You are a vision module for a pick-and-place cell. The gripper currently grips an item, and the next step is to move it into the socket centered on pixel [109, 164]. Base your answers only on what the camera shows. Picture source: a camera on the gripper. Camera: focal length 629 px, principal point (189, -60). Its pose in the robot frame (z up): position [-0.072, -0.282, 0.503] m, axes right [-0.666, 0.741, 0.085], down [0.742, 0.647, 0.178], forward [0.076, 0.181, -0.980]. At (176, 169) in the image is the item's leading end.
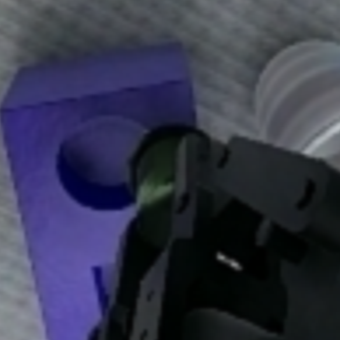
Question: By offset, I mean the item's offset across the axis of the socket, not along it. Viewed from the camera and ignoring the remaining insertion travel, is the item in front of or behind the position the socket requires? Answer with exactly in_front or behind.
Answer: in_front
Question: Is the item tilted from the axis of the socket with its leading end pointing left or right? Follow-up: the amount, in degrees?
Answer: right, 4 degrees
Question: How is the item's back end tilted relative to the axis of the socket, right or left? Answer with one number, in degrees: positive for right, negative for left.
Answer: -4
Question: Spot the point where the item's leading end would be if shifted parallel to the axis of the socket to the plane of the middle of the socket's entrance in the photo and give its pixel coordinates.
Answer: (174, 154)
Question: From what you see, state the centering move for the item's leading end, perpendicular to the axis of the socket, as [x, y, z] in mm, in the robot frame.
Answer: [17.5, -15.5, 0.0]
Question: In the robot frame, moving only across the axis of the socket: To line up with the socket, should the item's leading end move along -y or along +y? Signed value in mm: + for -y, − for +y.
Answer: 15.5
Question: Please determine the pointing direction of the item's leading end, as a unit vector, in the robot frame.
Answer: [-0.03, 0.07, -1.00]
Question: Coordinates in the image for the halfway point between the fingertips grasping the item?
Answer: (182, 209)
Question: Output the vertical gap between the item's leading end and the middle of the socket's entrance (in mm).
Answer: 10.3 mm
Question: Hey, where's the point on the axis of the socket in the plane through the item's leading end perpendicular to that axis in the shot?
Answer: (107, 180)
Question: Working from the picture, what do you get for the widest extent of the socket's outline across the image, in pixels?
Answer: 105 px
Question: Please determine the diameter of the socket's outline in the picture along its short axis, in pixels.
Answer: 95 px
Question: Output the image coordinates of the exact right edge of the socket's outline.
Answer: (161, 161)
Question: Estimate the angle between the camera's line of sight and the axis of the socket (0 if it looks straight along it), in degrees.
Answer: 30 degrees
